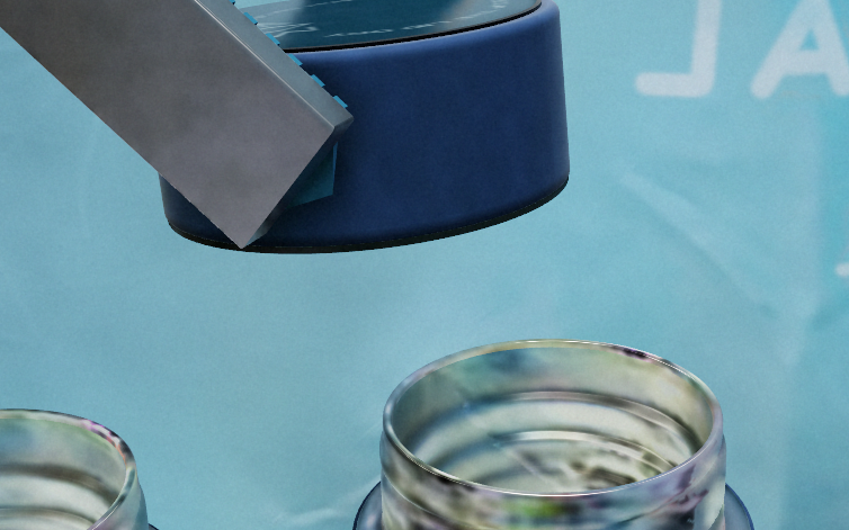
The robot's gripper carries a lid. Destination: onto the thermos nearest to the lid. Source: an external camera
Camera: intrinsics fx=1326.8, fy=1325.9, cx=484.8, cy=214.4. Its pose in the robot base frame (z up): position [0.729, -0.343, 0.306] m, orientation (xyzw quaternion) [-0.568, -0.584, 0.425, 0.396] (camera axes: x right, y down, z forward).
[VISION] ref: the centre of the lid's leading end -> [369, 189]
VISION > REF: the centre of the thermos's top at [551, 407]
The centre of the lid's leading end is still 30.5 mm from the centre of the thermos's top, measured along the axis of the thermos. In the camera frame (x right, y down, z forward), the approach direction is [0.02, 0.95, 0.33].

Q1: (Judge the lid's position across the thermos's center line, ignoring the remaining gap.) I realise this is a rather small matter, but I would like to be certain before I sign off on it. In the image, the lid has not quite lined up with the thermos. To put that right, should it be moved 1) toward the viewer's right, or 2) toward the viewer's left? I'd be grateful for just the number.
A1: 1
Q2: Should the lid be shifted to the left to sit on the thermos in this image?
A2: No
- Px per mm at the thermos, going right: 6.5
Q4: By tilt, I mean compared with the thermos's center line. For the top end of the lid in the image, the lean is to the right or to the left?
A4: left
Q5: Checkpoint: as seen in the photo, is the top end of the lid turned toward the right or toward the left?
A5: left
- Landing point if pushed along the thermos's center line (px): [378, 365]
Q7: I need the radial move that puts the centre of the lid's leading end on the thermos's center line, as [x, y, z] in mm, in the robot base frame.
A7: [14.8, 28.5, 0.0]
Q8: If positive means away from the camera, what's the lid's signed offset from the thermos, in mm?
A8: +17 mm
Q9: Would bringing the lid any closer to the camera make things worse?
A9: No
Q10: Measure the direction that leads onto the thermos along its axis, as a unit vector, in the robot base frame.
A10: [0.00, 0.00, -1.00]
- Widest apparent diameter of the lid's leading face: 405 px
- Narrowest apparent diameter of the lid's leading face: 105 px
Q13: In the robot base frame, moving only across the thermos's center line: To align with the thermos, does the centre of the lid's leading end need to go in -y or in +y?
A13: +y
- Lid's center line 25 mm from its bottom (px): [352, 32]
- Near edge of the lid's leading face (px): [356, 252]
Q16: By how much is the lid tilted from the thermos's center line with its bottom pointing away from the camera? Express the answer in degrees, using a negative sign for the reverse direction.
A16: -2.6
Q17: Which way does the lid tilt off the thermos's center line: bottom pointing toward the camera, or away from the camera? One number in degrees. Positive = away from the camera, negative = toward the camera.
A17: -2.6
